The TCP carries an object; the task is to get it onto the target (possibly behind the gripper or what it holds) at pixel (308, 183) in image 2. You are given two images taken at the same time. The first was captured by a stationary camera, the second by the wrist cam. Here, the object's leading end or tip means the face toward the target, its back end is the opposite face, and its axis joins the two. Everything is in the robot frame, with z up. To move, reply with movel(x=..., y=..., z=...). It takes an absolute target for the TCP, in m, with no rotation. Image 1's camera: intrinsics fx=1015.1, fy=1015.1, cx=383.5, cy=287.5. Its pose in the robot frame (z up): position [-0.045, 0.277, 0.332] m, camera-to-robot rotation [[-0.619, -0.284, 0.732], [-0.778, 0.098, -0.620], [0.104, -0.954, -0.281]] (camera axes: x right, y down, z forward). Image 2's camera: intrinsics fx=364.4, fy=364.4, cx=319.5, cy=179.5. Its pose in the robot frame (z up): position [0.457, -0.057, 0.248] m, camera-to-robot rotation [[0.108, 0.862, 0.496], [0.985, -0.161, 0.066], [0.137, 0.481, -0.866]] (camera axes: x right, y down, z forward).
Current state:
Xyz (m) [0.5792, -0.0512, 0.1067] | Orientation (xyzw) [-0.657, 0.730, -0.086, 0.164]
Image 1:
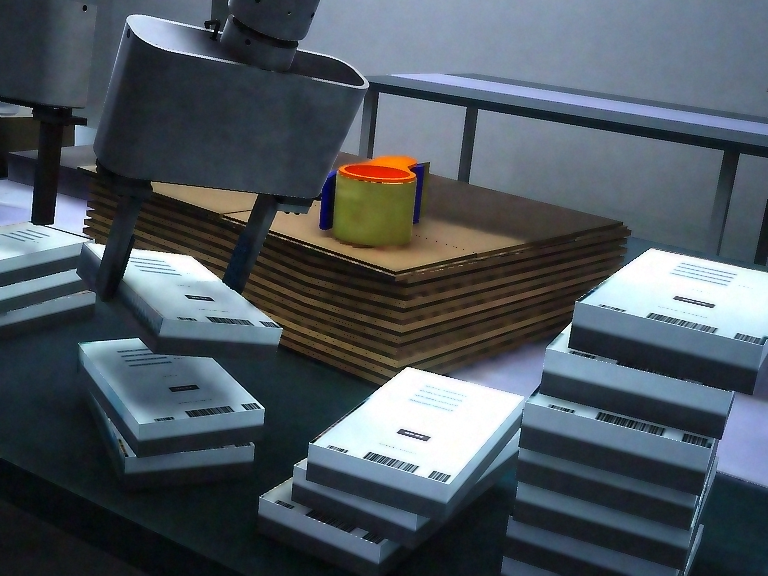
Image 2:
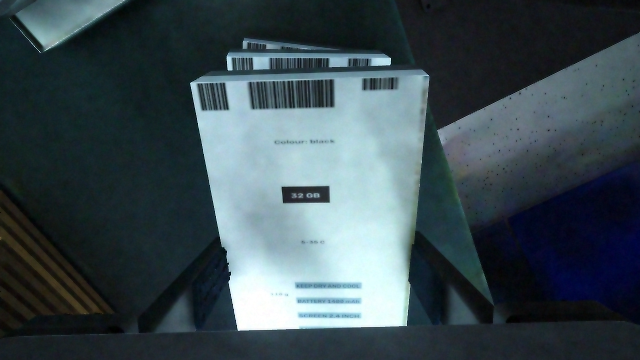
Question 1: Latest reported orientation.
[-0.657, 0.730, -0.086, 0.164]
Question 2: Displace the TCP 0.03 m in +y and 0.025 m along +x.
movel(x=0.6042, y=-0.0212, z=0.1067)
